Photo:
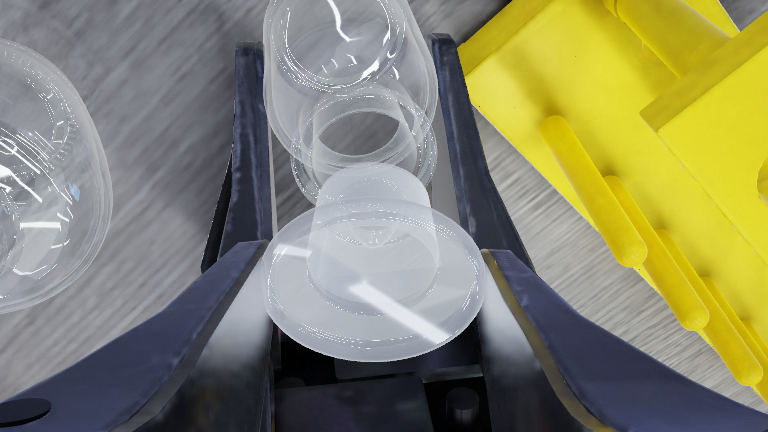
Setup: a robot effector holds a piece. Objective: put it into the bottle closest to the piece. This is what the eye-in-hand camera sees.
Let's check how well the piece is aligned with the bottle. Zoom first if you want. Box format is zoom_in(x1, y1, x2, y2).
zoom_in(230, 0, 570, 340)
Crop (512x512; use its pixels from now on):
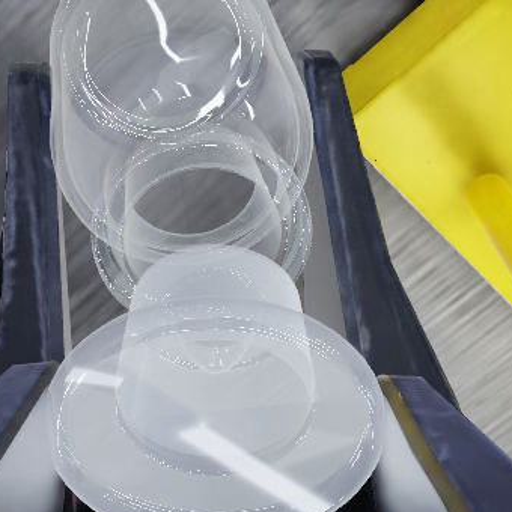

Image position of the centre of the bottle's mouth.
[203, 241]

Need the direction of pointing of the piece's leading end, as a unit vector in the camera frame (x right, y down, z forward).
[-0.01, -0.68, 0.74]

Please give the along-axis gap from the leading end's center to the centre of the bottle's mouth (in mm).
29.6 mm

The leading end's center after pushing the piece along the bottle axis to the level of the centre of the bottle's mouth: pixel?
[192, 198]

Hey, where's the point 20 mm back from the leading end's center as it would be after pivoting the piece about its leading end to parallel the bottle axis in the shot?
[235, 408]

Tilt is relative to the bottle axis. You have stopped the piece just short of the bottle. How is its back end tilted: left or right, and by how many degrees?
Left, 8.0°

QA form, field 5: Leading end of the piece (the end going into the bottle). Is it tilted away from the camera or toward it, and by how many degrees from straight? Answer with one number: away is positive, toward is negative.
-7.1°

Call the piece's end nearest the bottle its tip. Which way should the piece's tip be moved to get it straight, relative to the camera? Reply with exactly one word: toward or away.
away

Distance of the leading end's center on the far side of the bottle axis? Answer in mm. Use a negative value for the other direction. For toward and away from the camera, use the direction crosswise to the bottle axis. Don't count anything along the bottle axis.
-7.5

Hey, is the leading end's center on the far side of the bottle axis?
no

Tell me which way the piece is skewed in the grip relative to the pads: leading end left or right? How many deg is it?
left, 0.2°

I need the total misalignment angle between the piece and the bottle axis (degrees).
10.7°

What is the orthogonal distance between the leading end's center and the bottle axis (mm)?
7.5 mm
